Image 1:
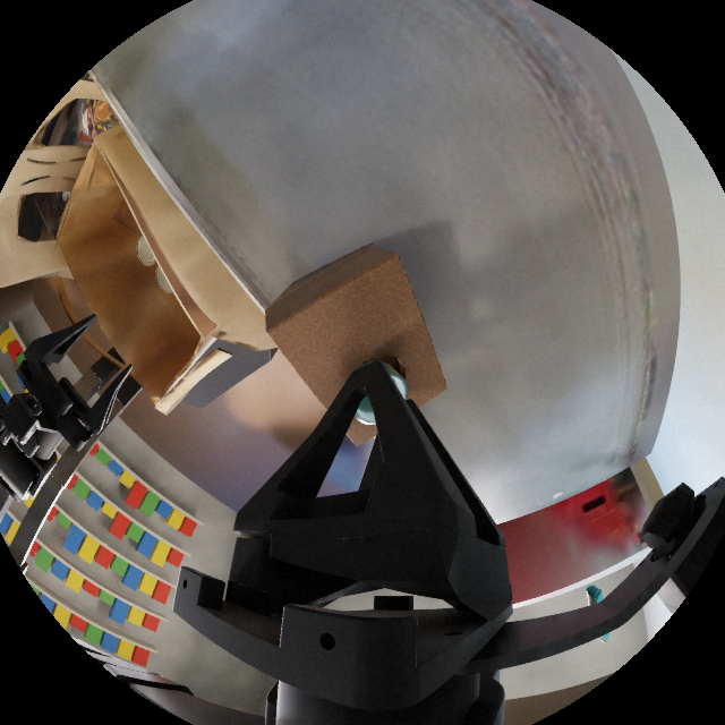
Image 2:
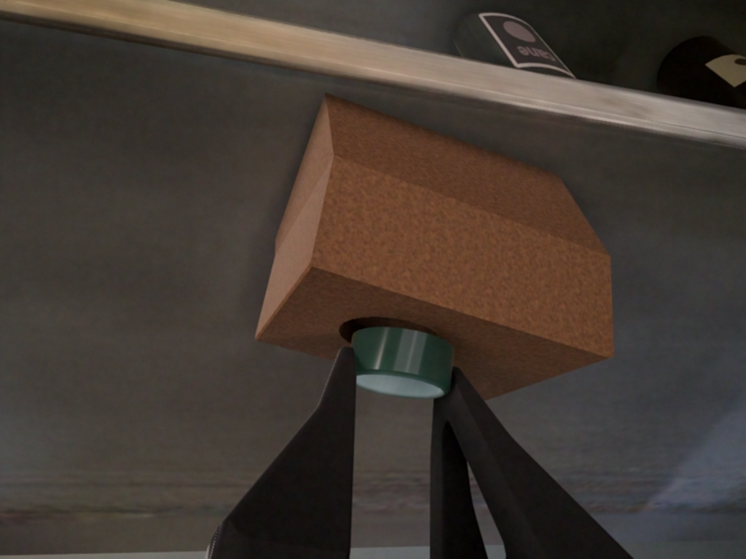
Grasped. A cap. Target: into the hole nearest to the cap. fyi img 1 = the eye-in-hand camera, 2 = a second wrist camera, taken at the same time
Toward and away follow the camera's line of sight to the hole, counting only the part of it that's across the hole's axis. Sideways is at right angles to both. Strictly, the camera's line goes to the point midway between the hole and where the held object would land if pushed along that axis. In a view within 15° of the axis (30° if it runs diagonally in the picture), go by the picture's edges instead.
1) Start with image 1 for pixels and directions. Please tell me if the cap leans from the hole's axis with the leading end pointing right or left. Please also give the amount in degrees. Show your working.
Leading end at (370, 387)
10 mm back along its center line: (379, 398)
If it were straight, that would be at (378, 399)
The difference has a component of 1.5 px right
At about 2.23 px/mm, that's 1.5 / 2.23 = 0.7 mm
Its rear end leans asin(0.7 / 10) = 4° that way, so its leading end points left
Answer: 4 degrees left
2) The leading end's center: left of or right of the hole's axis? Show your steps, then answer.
Leading end at (370, 387), hole at (378, 381)
Gap along the axis ≈ 2.7 mm
Pushed straight in, it lands at (368, 384)
Its miss has a component of 9.8 px left
Scale that way ≈ 2.05 px/mm
Offset = 9.8 / 2.05 = 4.8 mm
Answer: Left
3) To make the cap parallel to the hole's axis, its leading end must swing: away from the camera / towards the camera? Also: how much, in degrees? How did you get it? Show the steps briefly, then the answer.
If it were straight, the cap would be seen about 40° from end-on
It's seen about 39° from end-on
Its rear end leans 40 - 39 = 1° towards the camera, so its leading end points away from the camera
Answer: 1 degree towards
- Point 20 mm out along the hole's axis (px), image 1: (396, 405)
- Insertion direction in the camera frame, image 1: [-0.33, -0.46, 0.83]
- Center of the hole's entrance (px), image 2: (390, 338)
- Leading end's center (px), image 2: (402, 344)
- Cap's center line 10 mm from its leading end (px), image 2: (397, 380)
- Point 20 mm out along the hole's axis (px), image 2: (381, 408)
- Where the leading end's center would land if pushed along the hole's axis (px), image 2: (404, 335)
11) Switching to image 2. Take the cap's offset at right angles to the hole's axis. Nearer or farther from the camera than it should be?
nearer
